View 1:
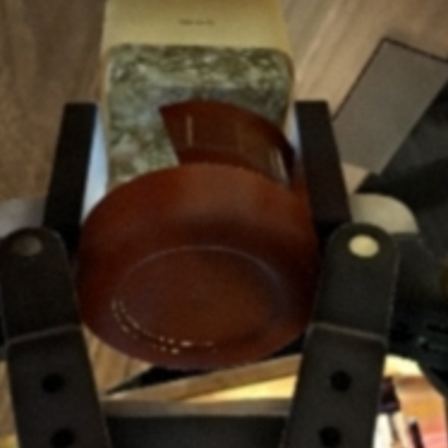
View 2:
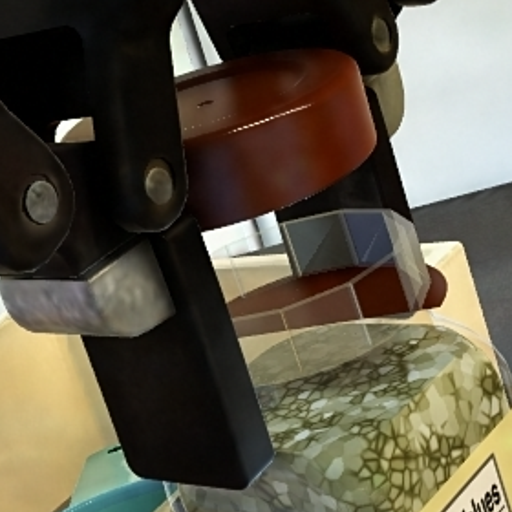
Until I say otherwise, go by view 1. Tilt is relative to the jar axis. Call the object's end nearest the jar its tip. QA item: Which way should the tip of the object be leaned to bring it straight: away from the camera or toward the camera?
The tip should be leaned 3° away from the camera.
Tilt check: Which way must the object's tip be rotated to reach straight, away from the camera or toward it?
The tip must be rotated 3° away from the camera.
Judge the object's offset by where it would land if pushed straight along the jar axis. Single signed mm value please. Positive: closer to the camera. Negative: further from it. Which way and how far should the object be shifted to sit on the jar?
-4
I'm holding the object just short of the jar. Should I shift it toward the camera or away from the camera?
I should shift it away from the camera.
